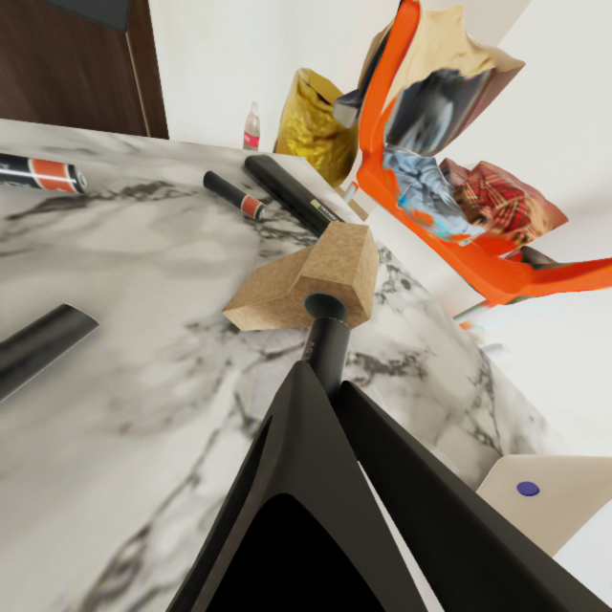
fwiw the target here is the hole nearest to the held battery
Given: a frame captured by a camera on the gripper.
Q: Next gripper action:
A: Tilt the held battery's back end 7.7° toward the viewer, pivoting on its leading end. Shift the held battery 4.5 mm to the left and 1.4 mm toward the viewer. Then slide it straight in.
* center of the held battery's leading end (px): (331, 327)
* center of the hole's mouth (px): (324, 308)
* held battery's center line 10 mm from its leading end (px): (324, 353)
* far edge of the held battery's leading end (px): (328, 334)
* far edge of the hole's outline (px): (321, 320)
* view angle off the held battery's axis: 63.4°
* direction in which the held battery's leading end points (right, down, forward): [0.31, -0.81, 0.50]
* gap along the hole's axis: 5.6 mm
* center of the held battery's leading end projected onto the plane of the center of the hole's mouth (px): (335, 315)
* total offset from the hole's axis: 4.7 mm
